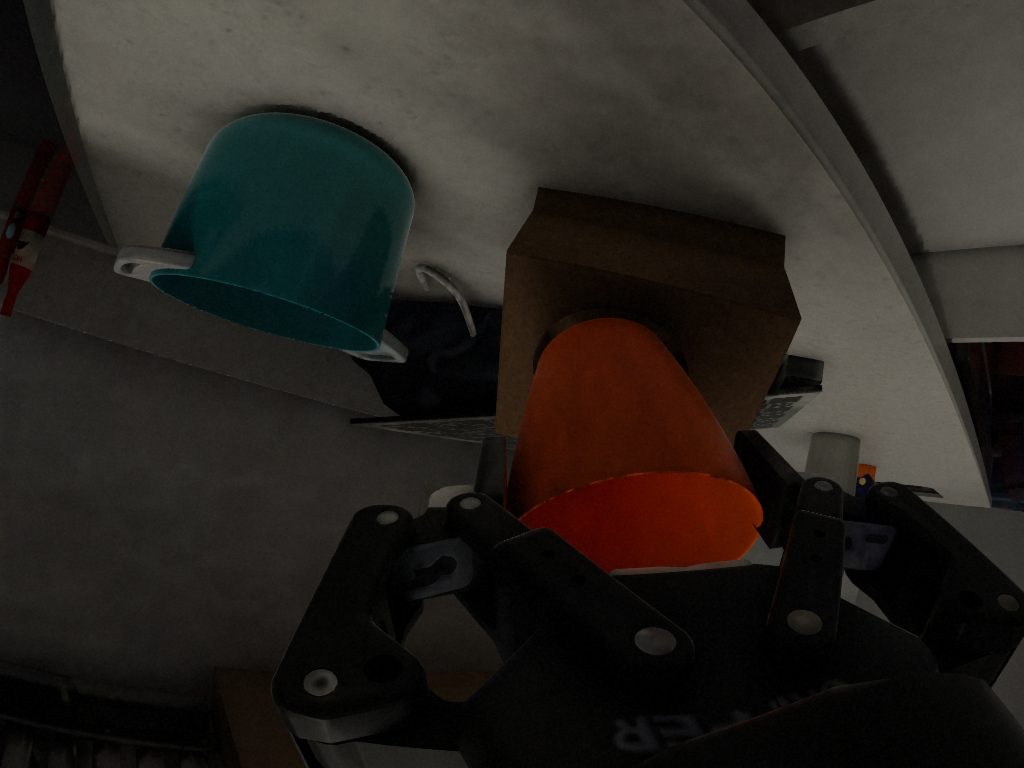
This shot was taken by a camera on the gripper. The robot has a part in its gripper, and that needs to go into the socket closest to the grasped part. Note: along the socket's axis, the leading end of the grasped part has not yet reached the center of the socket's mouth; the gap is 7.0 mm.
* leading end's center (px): (602, 369)
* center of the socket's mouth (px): (609, 376)
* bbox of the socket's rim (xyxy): [532, 308, 688, 433]
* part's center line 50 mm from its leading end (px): (621, 472)
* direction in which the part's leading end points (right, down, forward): [0.00, -0.68, 0.73]
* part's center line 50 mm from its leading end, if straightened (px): (580, 465)
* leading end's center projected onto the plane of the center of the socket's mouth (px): (604, 358)

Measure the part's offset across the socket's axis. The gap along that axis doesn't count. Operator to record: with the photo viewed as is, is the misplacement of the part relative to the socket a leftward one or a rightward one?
Leftward

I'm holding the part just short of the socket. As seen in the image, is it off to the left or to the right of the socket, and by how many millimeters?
To the left, 3.4 mm

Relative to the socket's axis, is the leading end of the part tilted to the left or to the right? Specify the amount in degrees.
left, 15.5 degrees

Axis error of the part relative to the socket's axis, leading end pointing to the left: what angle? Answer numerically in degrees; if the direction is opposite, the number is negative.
15.5

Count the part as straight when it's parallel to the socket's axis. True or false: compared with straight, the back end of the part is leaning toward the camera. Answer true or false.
false

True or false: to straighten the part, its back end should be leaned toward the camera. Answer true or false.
true

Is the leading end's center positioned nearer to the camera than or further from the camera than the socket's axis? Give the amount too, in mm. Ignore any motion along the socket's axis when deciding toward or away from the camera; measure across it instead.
nearer, 8.6 mm

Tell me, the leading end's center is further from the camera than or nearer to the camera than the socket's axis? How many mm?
nearer, 8.6 mm
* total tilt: 15.6 degrees
